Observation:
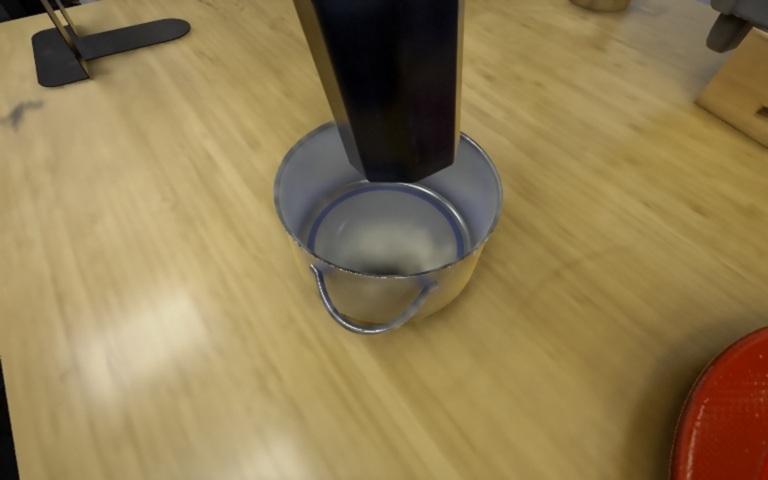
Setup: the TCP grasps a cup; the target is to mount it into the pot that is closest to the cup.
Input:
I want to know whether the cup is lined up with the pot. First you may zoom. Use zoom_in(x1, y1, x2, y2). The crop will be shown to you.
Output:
zoom_in(160, 0, 560, 400)
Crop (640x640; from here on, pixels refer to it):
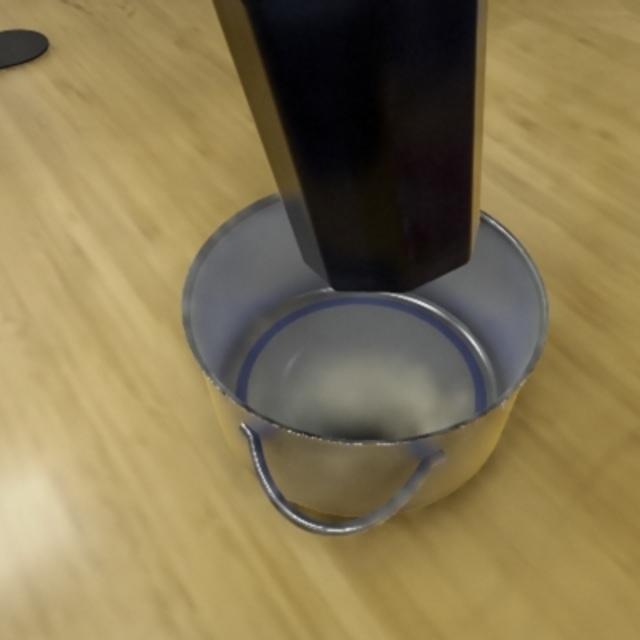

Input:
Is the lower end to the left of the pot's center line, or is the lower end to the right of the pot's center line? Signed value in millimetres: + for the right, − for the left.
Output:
+7.1

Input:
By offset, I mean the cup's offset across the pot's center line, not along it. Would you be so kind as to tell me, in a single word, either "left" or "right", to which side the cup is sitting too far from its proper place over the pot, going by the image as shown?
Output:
right

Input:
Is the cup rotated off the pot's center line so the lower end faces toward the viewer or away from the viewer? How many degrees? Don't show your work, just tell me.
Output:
toward, 10°

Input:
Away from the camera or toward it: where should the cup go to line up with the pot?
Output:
Toward it

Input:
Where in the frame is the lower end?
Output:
x=391, y=245

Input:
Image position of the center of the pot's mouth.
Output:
x=365, y=287

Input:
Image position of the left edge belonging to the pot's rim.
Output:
x=190, y=276

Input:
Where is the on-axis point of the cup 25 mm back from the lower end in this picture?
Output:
x=379, y=168

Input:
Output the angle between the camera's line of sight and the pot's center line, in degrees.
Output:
45°

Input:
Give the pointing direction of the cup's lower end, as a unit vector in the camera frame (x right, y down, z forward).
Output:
[0.17, 0.72, 0.68]

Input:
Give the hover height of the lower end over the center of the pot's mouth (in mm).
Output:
11.2 mm

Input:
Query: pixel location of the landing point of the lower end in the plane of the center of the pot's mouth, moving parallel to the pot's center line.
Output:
x=389, y=271
